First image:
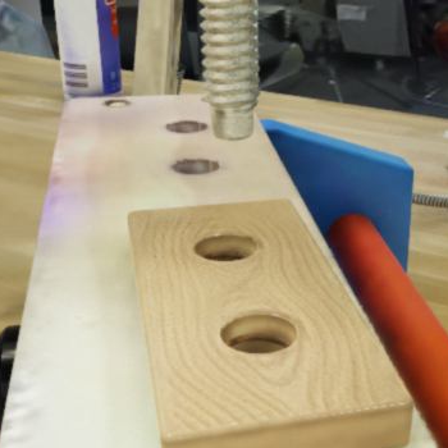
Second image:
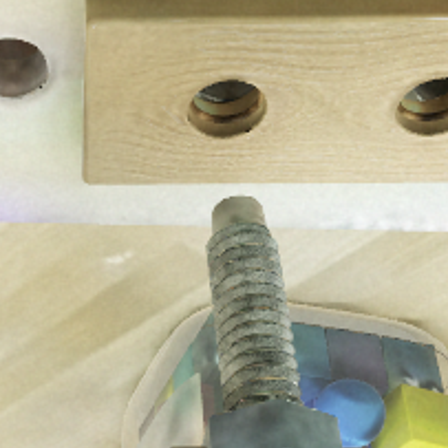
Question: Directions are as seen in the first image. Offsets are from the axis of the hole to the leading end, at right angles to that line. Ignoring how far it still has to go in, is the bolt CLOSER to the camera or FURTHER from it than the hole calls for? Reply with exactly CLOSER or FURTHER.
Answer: FURTHER
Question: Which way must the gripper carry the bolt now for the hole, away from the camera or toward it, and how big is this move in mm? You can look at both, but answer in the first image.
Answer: Toward the camera, 1 mm.
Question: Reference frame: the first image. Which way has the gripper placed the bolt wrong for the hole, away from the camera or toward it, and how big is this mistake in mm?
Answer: Away from the camera, 1 mm.
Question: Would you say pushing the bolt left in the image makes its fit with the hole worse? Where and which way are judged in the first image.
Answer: No
